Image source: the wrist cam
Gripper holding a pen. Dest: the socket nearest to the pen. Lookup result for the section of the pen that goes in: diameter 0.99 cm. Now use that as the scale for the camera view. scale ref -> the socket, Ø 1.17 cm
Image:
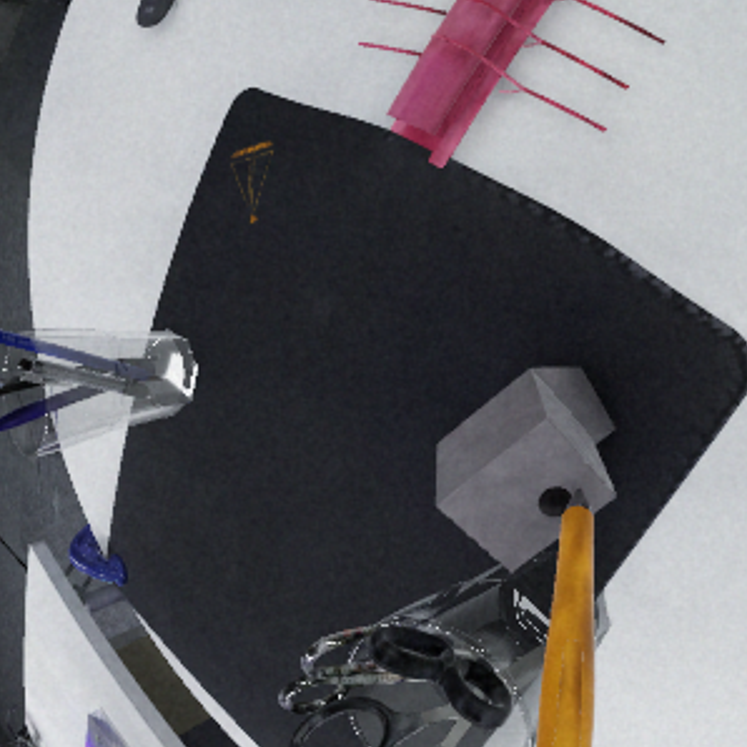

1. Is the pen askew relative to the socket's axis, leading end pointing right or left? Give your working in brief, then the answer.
Leading end at [579, 491]
50 mm back along its center line: [574, 580]
If it were straight, that would be at [610, 585]
The difference has a component of 33.2 px left
At about 3.73 px/mm, that's 33.2 / 3.73 = 8.9 mm
Its rear end leans asin(8.9 / 50) = 10° that way, so its leading end points right
Answer: Right

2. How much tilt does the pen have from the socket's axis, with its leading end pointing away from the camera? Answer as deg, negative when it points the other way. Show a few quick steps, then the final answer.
Leading end at [579, 491]
50 mm back along its center line: [574, 580]
If it were straight, that would be at [610, 585]
The difference has a component of 12.0 px toward the camera
At about 2.85 px/mm, that's 12.0 / 2.85 = 4.2 mm
Its rear end leans asin(4.2 / 50) = 5° that way, so its leading end points away from the camera
Answer: 5

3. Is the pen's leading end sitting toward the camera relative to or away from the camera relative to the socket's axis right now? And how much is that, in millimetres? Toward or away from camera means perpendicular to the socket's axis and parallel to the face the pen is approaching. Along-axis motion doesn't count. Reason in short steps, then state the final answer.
Leading end at [579, 491], socket at [555, 502]
Gap along the axis ≈ 0.4 mm
Pushed straight in, it lands at [578, 490]
Its miss has a component of 4.3 px toward the camera
Scale that way ≈ 2.54 px/mm
Offset = 4.3 / 2.54 = 1.7 mm
Answer: Toward, 1.7 mm

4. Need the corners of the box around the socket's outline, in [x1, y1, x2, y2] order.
[537, 487, 572, 516]

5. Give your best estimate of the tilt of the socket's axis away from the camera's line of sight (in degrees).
32 deg
